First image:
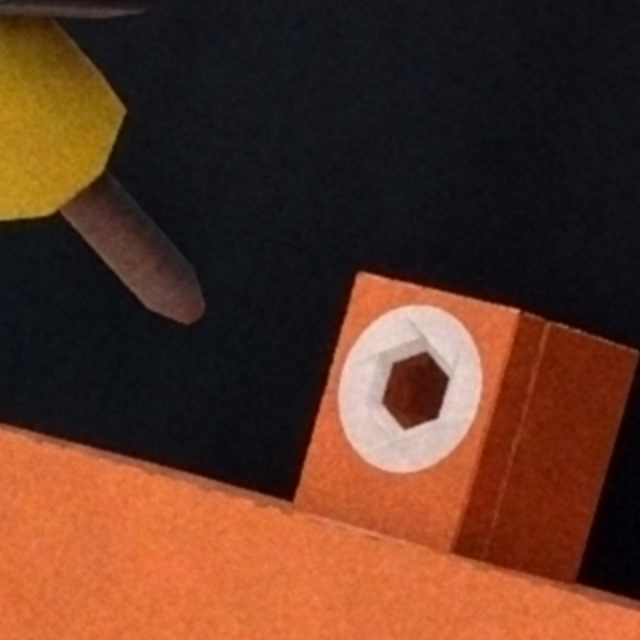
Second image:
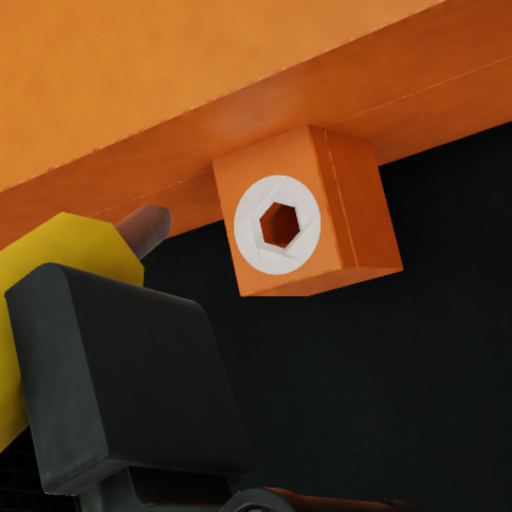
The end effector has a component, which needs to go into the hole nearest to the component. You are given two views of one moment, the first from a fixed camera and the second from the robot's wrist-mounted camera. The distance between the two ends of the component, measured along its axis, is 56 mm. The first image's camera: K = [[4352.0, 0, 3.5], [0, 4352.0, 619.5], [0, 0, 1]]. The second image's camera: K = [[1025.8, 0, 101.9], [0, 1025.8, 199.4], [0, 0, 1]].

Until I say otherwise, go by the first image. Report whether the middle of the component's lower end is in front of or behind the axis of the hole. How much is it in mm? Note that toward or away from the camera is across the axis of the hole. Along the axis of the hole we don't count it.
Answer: behind, 1.8 mm
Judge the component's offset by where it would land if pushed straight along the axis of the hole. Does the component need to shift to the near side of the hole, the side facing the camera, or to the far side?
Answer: near
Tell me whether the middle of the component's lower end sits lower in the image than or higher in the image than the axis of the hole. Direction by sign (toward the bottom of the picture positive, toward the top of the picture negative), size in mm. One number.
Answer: -0.6
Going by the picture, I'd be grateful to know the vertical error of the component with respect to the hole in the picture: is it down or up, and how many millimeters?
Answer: Up, 0.6 mm
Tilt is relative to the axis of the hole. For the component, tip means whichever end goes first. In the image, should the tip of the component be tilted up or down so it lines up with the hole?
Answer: up
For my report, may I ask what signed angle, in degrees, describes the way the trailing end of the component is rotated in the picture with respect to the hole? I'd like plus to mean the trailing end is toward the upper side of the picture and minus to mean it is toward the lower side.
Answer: +23°
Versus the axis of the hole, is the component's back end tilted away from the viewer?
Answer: yes
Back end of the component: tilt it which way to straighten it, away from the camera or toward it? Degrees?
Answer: Toward the camera, 8°
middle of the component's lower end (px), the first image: x=194, y=313
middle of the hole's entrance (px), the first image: x=409, y=388
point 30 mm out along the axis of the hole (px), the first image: x=211, y=327
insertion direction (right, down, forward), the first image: [0.62, 0.13, 0.77]
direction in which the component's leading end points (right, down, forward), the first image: [0.54, 0.53, 0.65]
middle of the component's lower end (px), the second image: x=163, y=214
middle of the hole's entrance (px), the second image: x=276, y=224
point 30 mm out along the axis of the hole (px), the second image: x=154, y=213
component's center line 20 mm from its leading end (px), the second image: x=95, y=268
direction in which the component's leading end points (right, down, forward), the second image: [0.43, -0.29, 0.86]
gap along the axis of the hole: 30.6 mm
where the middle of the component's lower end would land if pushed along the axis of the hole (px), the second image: x=286, y=226
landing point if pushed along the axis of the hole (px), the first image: x=396, y=376
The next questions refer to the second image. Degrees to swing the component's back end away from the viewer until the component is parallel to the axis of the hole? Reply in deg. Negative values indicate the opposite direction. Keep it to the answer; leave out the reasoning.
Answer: 16
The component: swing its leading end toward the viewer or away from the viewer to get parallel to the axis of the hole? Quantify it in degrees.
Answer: toward, 16 degrees
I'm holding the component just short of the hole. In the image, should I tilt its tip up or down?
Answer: Down
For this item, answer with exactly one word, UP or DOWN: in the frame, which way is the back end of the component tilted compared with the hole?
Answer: DOWN
